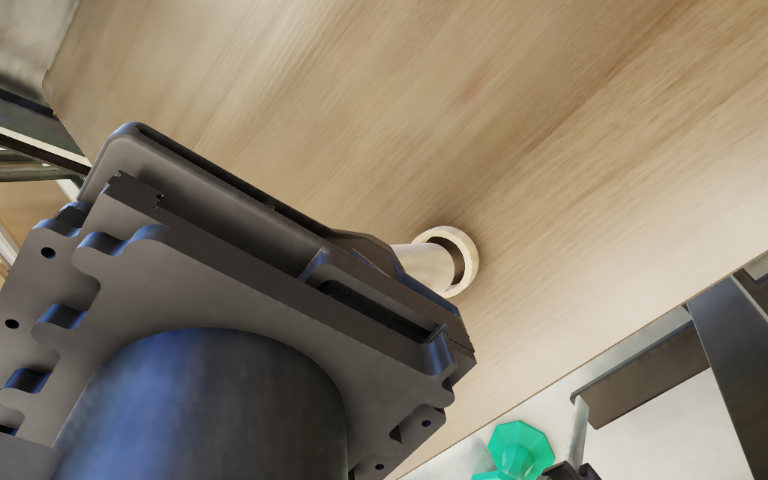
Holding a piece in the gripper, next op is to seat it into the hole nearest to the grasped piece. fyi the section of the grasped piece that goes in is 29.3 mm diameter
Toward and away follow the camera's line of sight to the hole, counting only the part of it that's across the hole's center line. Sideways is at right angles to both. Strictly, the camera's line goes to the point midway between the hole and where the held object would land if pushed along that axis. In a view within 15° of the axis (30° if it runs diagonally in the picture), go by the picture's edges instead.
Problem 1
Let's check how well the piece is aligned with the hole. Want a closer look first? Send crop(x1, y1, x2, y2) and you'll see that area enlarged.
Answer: crop(380, 230, 480, 330)
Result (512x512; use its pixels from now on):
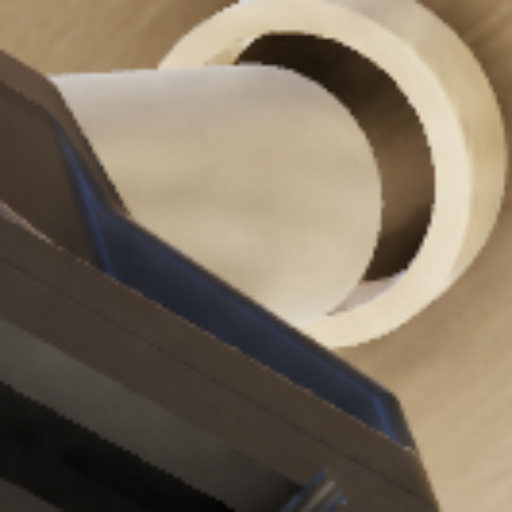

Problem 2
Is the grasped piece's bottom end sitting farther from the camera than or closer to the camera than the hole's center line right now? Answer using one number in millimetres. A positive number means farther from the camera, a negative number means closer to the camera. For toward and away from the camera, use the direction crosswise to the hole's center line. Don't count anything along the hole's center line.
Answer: +0.1

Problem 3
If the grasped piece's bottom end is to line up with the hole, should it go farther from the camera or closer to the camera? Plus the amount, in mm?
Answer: 0.1 mm closer

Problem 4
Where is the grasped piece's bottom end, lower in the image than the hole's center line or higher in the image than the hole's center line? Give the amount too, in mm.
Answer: 0.1 mm higher

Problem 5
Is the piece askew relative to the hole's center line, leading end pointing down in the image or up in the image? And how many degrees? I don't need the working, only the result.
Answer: 8° down
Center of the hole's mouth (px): (295, 175)
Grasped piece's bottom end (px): (255, 199)
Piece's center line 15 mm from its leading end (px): (198, 209)
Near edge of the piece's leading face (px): (365, 132)
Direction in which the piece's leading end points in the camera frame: [0.48, -0.02, 0.88]
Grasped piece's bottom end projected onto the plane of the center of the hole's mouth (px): (294, 175)
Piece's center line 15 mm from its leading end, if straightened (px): (202, 231)
